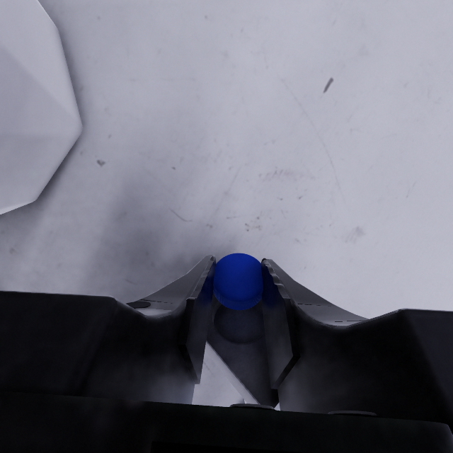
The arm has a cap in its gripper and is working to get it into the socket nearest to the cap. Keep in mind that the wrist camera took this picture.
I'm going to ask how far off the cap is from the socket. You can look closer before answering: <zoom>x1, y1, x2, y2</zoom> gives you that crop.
<zoom>180, 240, 310, 370</zoom>
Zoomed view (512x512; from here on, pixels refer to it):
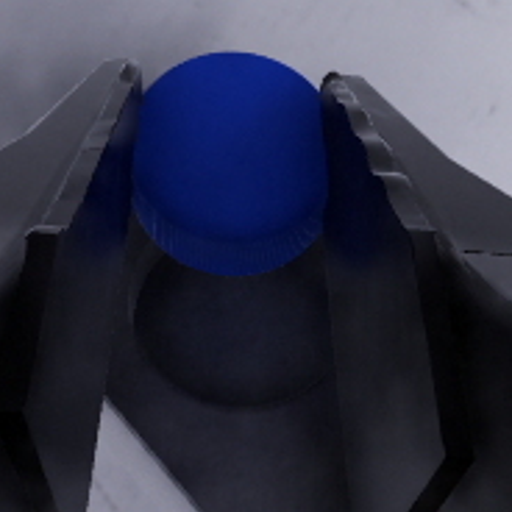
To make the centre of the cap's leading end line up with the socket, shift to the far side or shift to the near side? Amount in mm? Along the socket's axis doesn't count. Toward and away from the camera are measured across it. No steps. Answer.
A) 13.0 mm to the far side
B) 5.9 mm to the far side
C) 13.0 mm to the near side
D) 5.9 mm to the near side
C
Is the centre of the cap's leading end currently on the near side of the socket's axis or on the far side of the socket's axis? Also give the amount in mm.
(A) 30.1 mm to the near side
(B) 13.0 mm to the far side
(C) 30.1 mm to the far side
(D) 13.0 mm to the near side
B
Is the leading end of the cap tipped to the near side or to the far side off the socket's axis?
far side
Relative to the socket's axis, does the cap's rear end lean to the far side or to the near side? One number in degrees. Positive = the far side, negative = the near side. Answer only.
-8
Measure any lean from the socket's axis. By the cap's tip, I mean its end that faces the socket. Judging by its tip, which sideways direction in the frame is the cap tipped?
Left
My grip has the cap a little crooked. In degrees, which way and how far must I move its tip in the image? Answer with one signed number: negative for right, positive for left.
-4°
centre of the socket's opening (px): (240, 294)
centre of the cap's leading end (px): (231, 176)
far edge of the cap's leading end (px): (225, 89)
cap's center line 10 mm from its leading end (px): (233, 143)
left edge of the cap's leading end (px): (128, 179)
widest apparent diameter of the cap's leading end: 205 px
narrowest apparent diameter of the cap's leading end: 186 px
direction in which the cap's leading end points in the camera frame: [0.00, 0.65, 0.76]
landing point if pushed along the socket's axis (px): (233, 217)
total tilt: 9°
